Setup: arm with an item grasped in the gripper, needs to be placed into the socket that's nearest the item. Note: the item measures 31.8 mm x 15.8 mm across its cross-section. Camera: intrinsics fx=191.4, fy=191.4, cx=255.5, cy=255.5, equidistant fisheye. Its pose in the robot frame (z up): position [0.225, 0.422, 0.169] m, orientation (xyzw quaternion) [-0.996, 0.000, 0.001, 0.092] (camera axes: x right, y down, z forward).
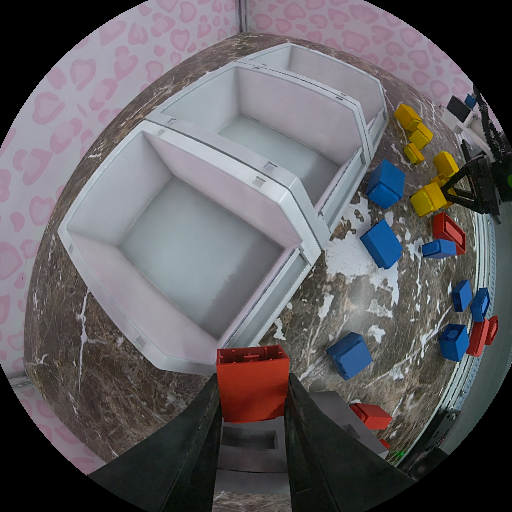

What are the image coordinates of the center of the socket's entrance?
[249, 438]
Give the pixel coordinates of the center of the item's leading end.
[253, 415]
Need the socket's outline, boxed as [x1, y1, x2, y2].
[218, 426, 278, 449]
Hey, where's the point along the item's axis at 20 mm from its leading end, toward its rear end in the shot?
[252, 391]
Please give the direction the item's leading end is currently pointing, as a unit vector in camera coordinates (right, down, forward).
[0.01, 1.00, 0.00]
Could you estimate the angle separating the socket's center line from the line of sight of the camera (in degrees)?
46
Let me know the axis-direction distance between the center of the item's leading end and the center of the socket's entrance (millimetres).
24.8
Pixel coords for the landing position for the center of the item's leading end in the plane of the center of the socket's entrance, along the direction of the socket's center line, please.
[249, 443]
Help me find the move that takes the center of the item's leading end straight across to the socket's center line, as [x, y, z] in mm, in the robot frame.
[-0.4, 0.0, -5.7]
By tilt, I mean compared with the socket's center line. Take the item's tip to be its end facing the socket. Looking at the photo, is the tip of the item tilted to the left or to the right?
To the right.
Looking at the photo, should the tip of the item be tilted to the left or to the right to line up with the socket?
To the left.
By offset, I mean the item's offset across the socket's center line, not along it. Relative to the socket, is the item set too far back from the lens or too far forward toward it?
Too far forward toward the lens, 5.7 mm.
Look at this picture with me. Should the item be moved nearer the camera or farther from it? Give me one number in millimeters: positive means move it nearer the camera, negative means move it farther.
-5.7 mm
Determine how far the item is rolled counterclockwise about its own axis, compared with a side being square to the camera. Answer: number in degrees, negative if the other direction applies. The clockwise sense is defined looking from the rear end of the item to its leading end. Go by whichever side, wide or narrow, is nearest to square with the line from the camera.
7
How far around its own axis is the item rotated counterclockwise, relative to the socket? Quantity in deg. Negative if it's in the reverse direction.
10
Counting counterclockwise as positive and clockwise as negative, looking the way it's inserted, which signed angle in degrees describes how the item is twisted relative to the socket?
10°
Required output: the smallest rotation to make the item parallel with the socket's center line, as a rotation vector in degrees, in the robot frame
[-11, 1, -6]
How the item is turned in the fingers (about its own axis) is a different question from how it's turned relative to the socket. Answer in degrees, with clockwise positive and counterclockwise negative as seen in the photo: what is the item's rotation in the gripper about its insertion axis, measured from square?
-10°
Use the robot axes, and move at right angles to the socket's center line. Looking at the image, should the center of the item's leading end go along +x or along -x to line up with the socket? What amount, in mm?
0.4 mm -x
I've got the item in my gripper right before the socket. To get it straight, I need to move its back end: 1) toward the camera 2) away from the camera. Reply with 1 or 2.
2
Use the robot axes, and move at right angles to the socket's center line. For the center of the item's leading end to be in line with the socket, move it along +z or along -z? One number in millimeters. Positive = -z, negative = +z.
5.7
